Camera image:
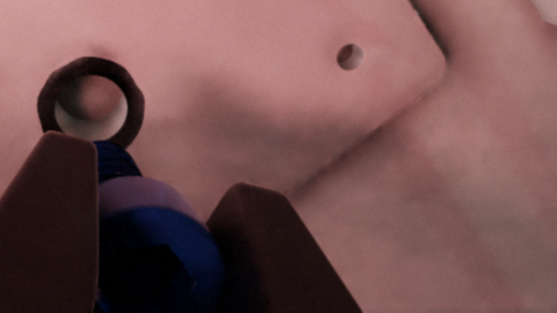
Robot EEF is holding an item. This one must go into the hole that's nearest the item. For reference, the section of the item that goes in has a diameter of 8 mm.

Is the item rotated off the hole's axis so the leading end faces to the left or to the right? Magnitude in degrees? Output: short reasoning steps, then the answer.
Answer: Leading end at (97, 175)
20 mm back along its center line: (127, 248)
If it were straight, that would be at (107, 264)
The difference has a component of 21.6 px to the right
At about 12.32 px/mm, that's 21.6 / 12.32 = 1.8 mm
Its tail end leans asin(1.8 / 20) = 5° that way, so its leading end points to the left
Answer: 5 degrees left
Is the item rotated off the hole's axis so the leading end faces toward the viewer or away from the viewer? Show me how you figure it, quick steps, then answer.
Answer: Leading end at (97, 175)
20 mm back along its center line: (127, 248)
If it were straight, that would be at (107, 264)
The difference has a component of 12.4 px toward the viewer
At about 11.16 px/mm, that's 12.4 / 11.16 = 1.1 mm
Its tail end leans asin(1.1 / 20) = 3° that way, so its leading end points away from the viewer
Answer: away
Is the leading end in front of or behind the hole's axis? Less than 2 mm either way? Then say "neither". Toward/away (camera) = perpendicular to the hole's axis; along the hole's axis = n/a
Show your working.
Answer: Leading end at (97, 175), hole at (91, 110)
Gap along the axis ≈ 15.5 mm
Pushed straight in, it lands at (92, 130)
Its miss has a component of 19.7 px away from the viewer
Scale that way ≈ 7.85 px/mm
Offset = 19.7 / 7.85 = 2.5 mm
Answer: behind
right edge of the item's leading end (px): (136, 170)
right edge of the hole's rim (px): (127, 106)
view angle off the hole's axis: 17 degrees
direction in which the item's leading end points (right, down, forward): [-0.21, -0.19, 0.96]
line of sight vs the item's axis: 19 degrees
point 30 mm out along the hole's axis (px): (102, 209)
